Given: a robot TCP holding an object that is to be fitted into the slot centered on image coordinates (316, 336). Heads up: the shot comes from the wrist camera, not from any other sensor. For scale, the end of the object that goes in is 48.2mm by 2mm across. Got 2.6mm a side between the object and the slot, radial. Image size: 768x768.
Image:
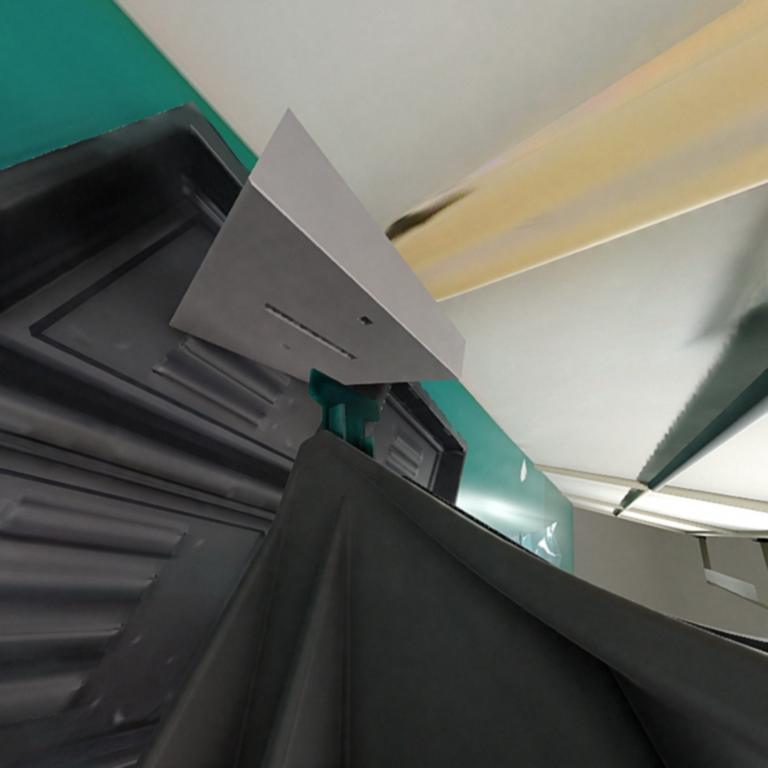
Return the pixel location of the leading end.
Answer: (348, 387)

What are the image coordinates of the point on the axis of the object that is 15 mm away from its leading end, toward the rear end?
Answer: (349, 414)

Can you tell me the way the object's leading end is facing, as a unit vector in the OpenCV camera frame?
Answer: [-0.10, -0.86, 0.49]

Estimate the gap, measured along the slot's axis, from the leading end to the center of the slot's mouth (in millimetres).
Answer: 20 mm

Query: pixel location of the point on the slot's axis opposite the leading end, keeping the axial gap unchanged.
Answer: (303, 373)

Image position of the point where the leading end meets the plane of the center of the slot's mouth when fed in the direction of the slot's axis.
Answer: (358, 352)

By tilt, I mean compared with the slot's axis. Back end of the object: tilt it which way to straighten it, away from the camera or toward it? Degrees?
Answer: Away from the camera, 18°

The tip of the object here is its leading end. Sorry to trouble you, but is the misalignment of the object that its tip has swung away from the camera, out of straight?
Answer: Yes

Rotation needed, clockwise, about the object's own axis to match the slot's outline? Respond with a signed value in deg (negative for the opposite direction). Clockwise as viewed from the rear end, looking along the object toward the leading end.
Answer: -4

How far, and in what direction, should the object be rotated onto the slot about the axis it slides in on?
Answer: 4 degrees counterclockwise

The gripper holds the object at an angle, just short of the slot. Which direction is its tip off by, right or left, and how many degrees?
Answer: Left, 13 degrees

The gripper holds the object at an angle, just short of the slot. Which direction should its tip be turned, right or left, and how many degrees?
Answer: Right, 13 degrees
